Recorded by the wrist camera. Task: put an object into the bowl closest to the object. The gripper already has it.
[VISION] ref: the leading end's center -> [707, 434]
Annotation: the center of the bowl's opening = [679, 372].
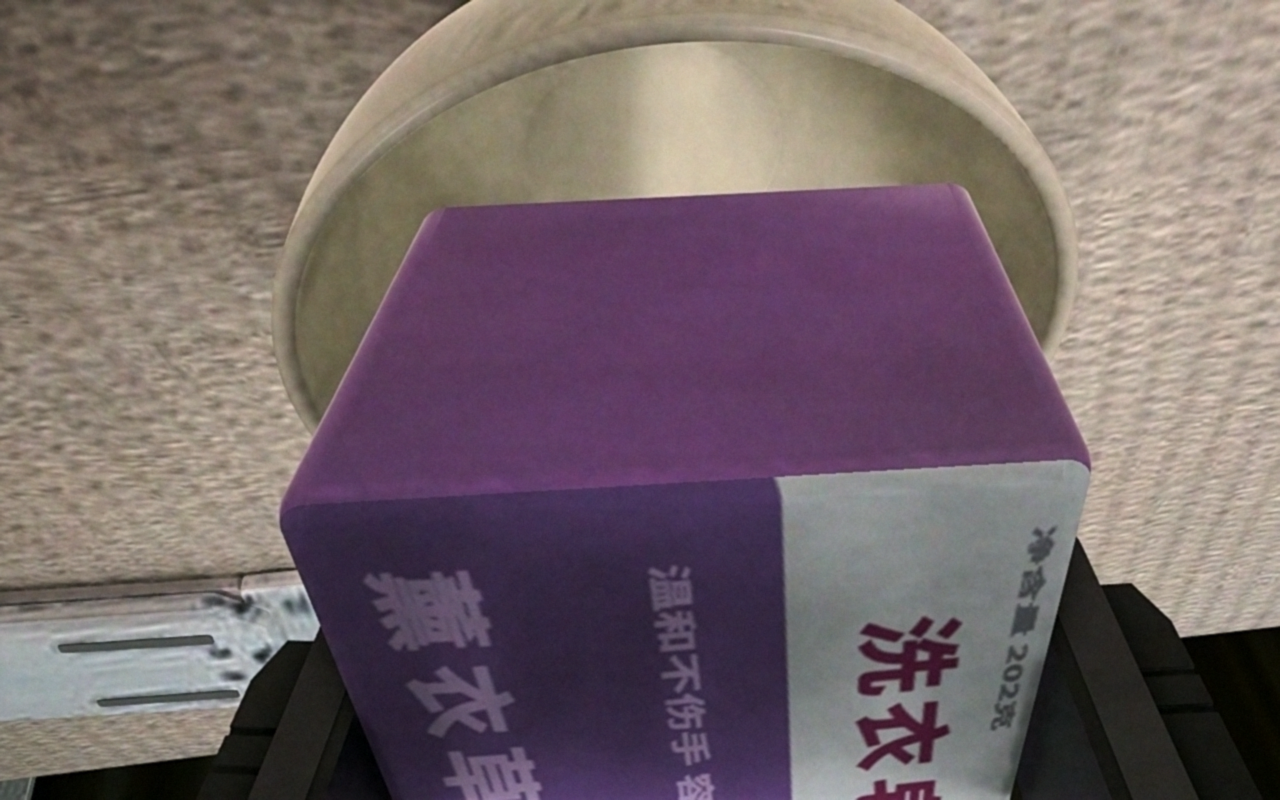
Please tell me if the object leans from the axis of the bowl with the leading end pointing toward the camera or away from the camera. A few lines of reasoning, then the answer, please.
If it were straight, the object would be seen about 54° from end-on
It's seen about 40° from end-on
Its tail end leans 54 - 40 = 14° toward the camera, so its leading end points away from the camera
Final answer: away
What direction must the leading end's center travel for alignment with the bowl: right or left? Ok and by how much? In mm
left, 2.8 mm
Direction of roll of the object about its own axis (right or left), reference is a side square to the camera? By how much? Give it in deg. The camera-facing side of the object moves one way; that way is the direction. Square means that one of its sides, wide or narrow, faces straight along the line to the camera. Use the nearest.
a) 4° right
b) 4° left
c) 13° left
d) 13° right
a
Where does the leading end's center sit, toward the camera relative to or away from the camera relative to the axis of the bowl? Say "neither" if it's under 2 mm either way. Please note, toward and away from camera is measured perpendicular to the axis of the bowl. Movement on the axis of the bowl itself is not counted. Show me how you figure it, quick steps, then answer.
Leading end at [707, 434], bowl at [679, 372]
Gap along the axis ≈ 24.9 mm
Pushed straight in, it lands at [687, 294]
Its miss has a component of 76.0 px toward the camera
Scale that way ≈ 4.45 px/mm
Offset = 76.0 / 4.45 = 17.1 mm
Final answer: toward
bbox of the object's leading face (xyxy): [422, 154, 968, 634]
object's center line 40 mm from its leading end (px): [745, 692]
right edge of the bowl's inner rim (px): [1055, 321]
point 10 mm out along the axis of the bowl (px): [685, 423]
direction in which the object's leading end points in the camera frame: [-0.04, -0.61, 0.79]
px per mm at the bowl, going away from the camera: 4.1
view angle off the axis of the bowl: 50°
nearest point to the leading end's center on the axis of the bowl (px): [696, 507]
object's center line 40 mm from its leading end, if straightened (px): [750, 739]
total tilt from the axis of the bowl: 14°
